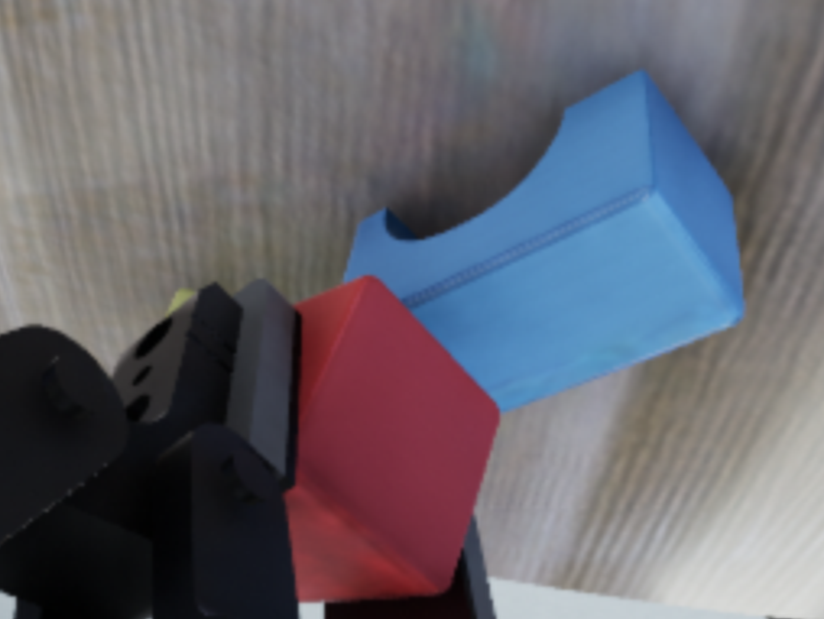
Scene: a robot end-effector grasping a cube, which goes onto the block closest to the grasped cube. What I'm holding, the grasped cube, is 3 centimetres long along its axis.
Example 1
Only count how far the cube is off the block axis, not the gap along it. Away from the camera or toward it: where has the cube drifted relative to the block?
Toward it

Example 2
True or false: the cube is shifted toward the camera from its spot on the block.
True

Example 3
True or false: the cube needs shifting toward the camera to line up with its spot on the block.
False

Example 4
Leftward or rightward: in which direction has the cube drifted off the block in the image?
Leftward

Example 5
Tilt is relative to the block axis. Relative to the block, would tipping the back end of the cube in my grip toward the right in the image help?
Yes
